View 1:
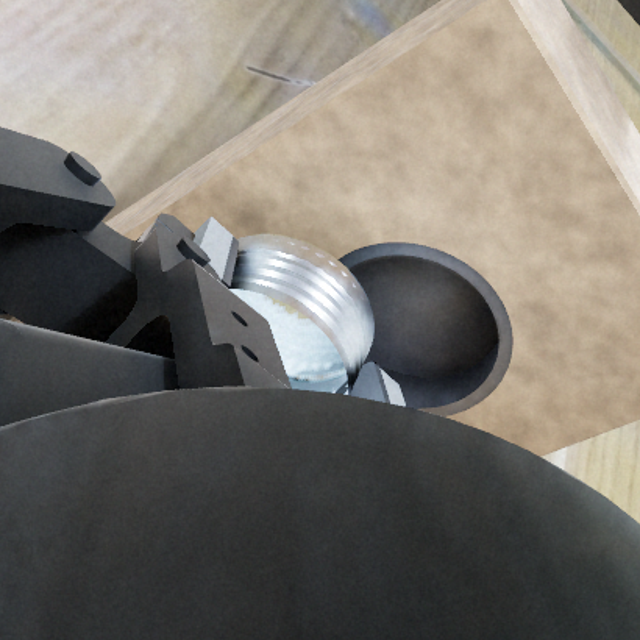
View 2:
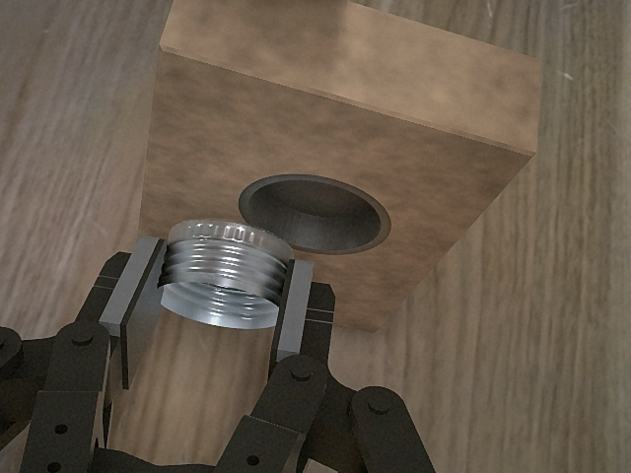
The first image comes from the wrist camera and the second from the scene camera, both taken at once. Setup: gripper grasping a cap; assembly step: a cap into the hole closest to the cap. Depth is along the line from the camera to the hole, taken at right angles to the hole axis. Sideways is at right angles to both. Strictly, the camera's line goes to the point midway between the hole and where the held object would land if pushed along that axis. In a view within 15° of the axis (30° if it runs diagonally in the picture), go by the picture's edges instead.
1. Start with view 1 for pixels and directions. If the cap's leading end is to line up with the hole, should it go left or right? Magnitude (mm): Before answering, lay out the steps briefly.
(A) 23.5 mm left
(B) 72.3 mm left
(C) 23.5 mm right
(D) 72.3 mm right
Leading end at (288, 309), hole at (407, 335)
Gap along the axis ≈ 7.3 mm
Pushed straight in, it lands at (298, 289)
Its miss has a component of 118.1 px left
Scale that way ≈ 5.03 px/mm
Offset = 118.1 / 5.03 = 23.5 mm
So: C
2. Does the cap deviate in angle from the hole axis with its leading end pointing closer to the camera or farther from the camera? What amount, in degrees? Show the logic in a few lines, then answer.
If it were straight, the cap would be seen about 37° from end-on
It's seen about 42° from end-on
Its rear end leans 42 - 37 = 5° farther from the camera, so its leading end points closer to the camera
So: 5 degrees closer
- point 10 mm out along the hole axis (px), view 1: (397, 364)
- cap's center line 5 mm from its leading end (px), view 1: (279, 324)
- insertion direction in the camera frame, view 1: [0.22, -0.57, 0.79]
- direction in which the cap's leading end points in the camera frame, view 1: [0.26, -0.63, 0.73]
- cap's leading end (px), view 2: (232, 244)
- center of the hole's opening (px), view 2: (314, 217)
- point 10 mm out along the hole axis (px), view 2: (308, 249)
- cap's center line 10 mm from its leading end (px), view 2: (225, 277)
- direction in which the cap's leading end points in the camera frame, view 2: [0.14, -0.90, 0.40]
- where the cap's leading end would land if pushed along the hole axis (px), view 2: (237, 222)
